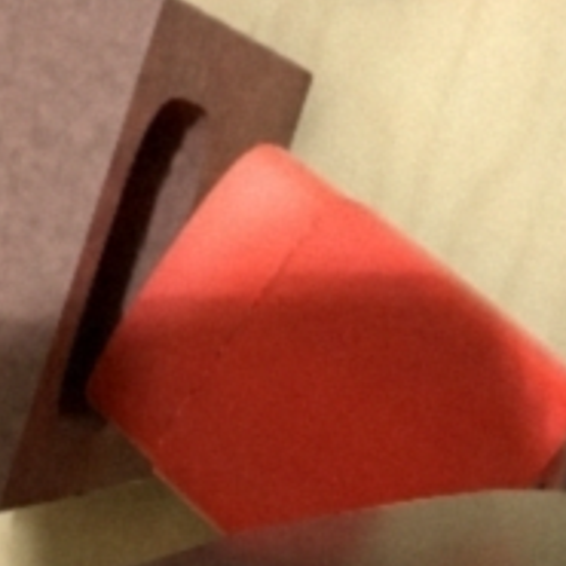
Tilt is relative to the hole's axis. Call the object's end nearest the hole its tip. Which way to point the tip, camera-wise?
Toward the camera.
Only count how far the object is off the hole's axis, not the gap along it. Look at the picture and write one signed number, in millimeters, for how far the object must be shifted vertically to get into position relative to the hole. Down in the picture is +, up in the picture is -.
+1 mm
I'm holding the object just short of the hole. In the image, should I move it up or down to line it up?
down
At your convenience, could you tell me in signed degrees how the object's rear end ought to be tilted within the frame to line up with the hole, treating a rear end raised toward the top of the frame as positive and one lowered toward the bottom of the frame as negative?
+19°
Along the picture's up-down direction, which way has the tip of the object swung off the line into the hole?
Upward
